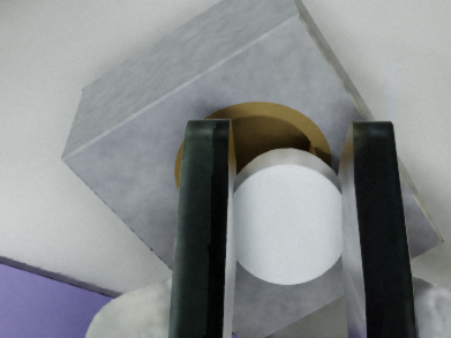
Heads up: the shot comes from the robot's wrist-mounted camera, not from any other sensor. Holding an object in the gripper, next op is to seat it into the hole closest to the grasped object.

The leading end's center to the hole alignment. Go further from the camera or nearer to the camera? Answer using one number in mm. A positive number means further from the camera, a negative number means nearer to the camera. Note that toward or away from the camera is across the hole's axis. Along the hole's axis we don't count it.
-4.5

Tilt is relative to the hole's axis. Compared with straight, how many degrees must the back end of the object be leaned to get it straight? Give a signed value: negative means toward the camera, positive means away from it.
+21°

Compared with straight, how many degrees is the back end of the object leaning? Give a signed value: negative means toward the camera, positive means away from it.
-21°

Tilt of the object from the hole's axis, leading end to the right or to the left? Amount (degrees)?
4 degrees right

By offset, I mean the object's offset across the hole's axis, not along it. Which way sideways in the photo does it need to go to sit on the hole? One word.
left

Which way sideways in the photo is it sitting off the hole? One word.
right

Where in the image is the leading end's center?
[286, 201]

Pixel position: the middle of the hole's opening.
[254, 170]

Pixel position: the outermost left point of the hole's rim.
[191, 182]

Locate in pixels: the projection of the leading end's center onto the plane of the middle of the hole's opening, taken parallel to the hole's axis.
[283, 184]

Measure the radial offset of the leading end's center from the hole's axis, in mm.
6.7
